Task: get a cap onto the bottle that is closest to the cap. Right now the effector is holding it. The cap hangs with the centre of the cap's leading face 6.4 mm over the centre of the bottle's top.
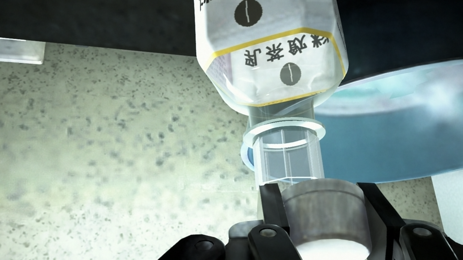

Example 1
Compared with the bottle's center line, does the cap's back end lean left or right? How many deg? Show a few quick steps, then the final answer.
Leading end at [319, 198]
20 mm back along its center line: [326, 250]
If it were straight, that would be at [327, 253]
The difference has a component of 1.2 px left
At about 2.9 px/mm, that's 1.2 / 2.9 = 0.4 mm
Its back end leans asin(0.4 / 20) = 1° that way, so its leading end points right
Answer: 1 degree left
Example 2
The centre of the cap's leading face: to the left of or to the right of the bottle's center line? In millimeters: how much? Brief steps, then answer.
Leading end at [319, 198], bottle at [290, 186]
Gap along the axis ≈ 6.4 mm
Pushed straight on, it lands at [317, 181]
Its miss has a component of 27.4 px right
Scale that way ≈ 2.64 px/mm
Offset = 27.4 / 2.64 = 10.4 mm
Answer: 10.4 mm right
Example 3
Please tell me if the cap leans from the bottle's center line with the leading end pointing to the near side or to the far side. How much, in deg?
13 degrees to the far side
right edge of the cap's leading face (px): [363, 194]
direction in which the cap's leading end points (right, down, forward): [0.01, -0.82, 0.58]
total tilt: 13 degrees
